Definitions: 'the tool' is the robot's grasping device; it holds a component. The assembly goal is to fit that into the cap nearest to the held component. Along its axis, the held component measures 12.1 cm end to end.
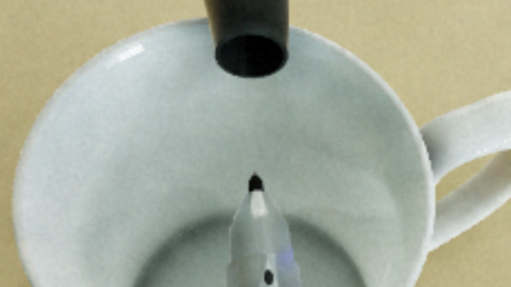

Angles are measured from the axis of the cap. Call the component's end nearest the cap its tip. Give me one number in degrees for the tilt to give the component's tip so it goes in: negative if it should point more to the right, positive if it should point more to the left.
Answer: -3°
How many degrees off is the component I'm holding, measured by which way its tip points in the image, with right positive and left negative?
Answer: -3°
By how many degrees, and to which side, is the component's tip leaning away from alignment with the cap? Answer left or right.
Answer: 3 degrees, left
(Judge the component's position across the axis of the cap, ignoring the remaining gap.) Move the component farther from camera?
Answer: No
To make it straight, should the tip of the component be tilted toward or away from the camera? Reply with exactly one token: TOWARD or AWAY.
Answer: TOWARD
